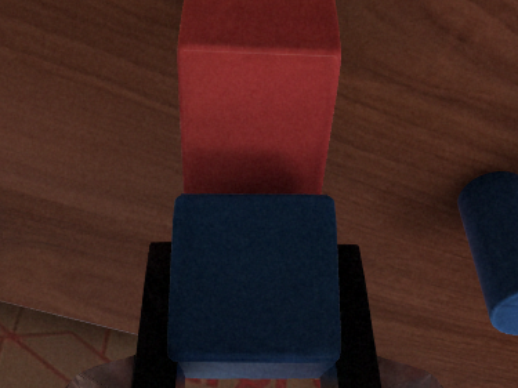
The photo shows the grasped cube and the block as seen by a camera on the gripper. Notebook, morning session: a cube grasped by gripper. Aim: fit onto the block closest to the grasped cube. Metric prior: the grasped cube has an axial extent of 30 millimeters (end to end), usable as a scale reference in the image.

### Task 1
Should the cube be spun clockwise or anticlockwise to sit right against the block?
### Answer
clockwise
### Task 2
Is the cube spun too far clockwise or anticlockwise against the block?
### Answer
anticlockwise
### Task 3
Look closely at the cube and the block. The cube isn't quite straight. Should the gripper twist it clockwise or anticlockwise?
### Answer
clockwise
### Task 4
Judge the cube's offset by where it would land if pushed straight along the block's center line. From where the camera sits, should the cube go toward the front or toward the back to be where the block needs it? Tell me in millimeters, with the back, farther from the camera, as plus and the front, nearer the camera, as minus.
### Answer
-4.3 mm
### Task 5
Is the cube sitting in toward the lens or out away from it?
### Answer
out
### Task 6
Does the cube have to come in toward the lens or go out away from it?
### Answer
in
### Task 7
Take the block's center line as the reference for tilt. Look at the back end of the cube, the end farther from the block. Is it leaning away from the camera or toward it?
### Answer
Away
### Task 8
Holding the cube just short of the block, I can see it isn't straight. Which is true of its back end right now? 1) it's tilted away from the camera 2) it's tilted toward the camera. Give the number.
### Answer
1
